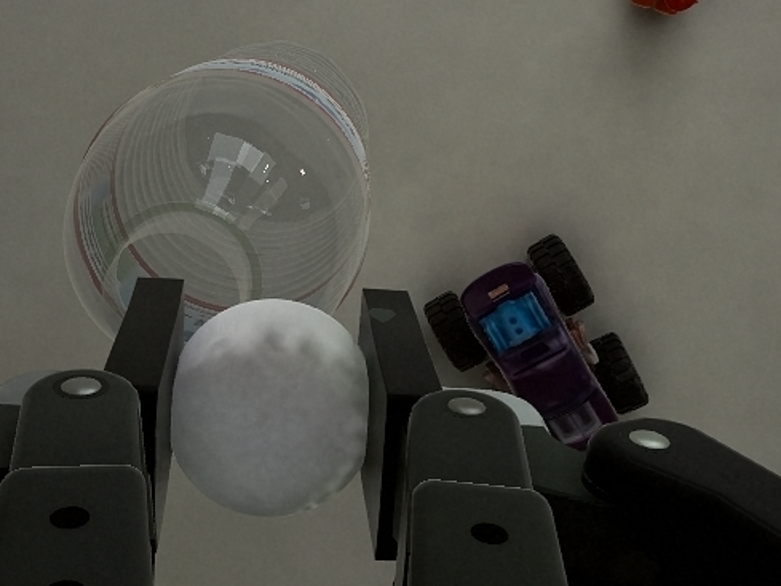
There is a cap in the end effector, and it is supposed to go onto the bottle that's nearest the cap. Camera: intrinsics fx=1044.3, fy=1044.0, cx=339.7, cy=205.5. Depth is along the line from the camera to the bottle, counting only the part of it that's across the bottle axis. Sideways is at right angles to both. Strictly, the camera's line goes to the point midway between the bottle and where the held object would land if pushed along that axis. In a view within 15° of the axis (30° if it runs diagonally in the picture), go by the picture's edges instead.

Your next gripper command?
Swing the cap's rear end 4° left, pivoting on its leading end. Move the cap 19.3 mm left. Then slide it straight on.
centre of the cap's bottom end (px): (272,392)
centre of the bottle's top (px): (170,299)
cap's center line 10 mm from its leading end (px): (271,422)
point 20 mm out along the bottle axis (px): (146,343)
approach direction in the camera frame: [0.02, -0.22, 0.98]
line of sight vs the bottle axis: 21°
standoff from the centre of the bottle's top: 21.7 mm
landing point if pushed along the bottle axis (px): (283,340)
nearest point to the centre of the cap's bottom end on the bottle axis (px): (143,347)
